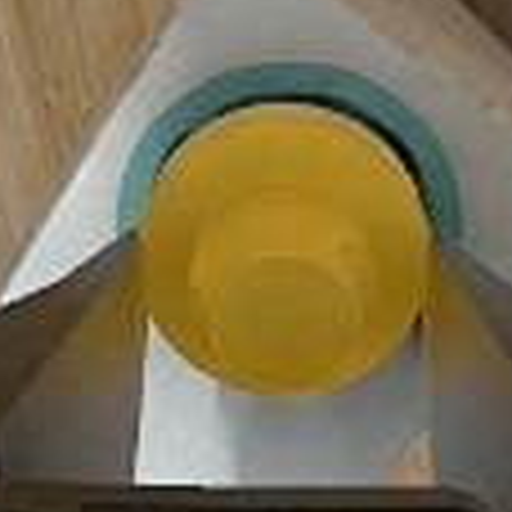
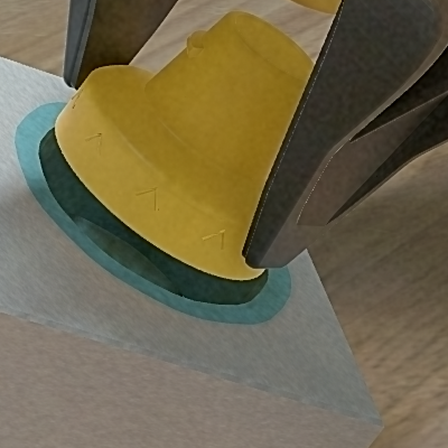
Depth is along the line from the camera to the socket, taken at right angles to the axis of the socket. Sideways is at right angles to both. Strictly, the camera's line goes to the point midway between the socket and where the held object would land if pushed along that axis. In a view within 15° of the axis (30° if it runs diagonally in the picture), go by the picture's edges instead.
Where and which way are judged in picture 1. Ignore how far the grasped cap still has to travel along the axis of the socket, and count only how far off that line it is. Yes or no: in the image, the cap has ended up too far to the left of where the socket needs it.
Yes
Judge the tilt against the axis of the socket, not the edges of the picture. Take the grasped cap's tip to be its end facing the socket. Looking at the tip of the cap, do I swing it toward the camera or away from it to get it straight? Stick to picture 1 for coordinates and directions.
Toward
